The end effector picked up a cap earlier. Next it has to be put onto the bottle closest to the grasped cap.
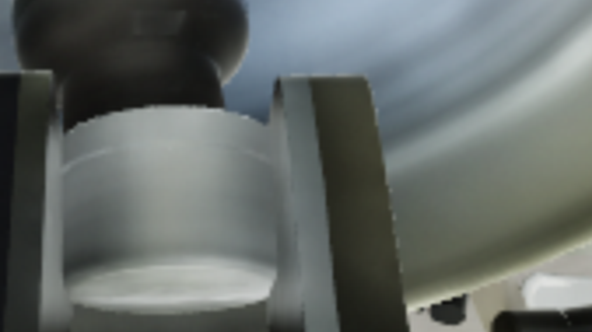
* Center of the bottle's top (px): [146, 129]
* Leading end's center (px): [168, 150]
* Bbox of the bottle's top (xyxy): [63, 86, 226, 166]
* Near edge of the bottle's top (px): [139, 88]
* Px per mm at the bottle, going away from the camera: 4.8
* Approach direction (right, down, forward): [-0.14, -0.88, 0.44]
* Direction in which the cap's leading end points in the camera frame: [-0.03, -0.93, 0.36]
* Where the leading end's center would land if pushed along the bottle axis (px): [163, 118]
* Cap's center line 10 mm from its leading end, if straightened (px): [183, 249]
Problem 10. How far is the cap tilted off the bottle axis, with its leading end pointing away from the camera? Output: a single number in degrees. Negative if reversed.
-5
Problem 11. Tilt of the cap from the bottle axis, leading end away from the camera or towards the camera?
Towards
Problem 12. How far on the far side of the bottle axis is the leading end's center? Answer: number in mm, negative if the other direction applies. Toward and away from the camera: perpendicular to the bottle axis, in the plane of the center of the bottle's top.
-1.7
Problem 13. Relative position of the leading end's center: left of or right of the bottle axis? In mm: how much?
Right, 1.8 mm
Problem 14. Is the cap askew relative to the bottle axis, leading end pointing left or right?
Right
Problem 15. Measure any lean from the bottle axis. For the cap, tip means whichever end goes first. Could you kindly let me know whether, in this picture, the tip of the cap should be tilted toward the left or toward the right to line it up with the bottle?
The tip should be tilted toward the left.
